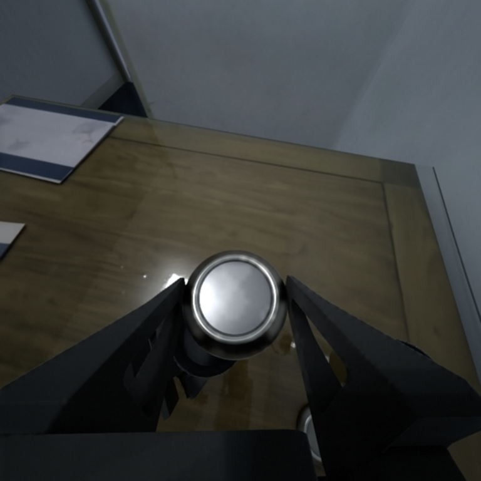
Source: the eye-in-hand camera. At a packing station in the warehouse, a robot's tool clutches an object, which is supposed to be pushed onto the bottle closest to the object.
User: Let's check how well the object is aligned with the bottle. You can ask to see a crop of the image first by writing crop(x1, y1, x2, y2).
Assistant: crop(120, 200, 350, 430)
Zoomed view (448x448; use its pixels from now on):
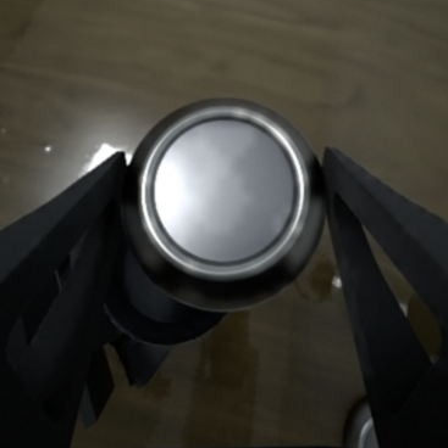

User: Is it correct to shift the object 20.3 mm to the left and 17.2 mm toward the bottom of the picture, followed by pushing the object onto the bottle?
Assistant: No. Tilt the object's back end 4 degrees toward the bottom of the picture, pivoting on its leading end. Then make that move, and guide it straight on.
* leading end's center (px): (224, 192)
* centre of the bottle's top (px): (171, 250)
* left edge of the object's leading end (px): (125, 192)
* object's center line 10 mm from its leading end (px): (224, 185)
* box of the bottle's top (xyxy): [93, 171, 249, 345]
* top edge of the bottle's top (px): (177, 170)
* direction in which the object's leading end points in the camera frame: [-0.02, 0.51, 0.86]
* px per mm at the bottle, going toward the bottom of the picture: 2.9

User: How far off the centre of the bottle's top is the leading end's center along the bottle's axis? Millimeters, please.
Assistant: Unclear when looking along the axis: roughly 20 to 35 mm. A side view would help.
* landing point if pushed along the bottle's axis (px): (225, 202)
